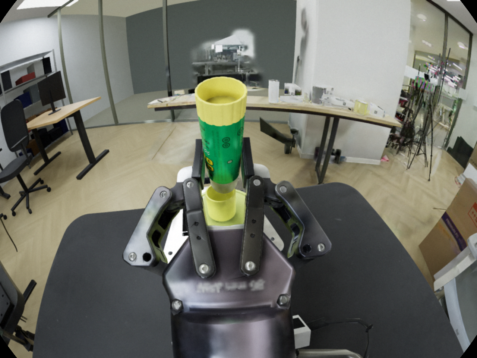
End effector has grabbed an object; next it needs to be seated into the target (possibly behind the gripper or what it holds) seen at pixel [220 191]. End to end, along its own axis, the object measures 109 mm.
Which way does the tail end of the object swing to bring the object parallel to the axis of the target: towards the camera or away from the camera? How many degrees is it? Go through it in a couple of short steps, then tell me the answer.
If it were straight, the object would be seen about 52° from end-on
It's seen about 29° from end-on
Its tail end leans 52 - 29 = 23° towards the camera, so its leading end points away from the camera
Answer: away, 23 deg
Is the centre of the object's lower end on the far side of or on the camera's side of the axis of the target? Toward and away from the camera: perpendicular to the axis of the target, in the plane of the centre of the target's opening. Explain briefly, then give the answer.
Leading end at (223, 182), target at (220, 191)
Gap along the axis ≈ 6.7 mm
Pushed straight in, it lands at (224, 188)
Its miss has a component of 3.4 px away from the camera
Scale that way ≈ 0.63 px/mm
Offset = 3.4 / 0.63 = 5.4 mm
Answer: far side
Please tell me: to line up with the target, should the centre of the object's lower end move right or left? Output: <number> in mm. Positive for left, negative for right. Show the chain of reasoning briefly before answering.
Leading end at (223, 182), target at (220, 191)
Gap along the axis ≈ 6.7 mm
Pushed straight in, it lands at (224, 188)
Its miss has a component of 4.1 px right
Scale that way ≈ 0.98 px/mm
Offset = 4.1 / 0.98 = 4.2 mm
Answer: 4.2
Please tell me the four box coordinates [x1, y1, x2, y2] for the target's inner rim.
[206, 183, 234, 201]
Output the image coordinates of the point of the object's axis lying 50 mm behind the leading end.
(222, 152)
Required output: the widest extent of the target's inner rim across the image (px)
27 px
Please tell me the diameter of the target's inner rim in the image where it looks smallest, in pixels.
18 px
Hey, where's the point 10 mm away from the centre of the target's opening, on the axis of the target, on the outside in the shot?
(219, 183)
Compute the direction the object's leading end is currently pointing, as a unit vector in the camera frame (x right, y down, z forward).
[-0.04, 0.50, 0.86]
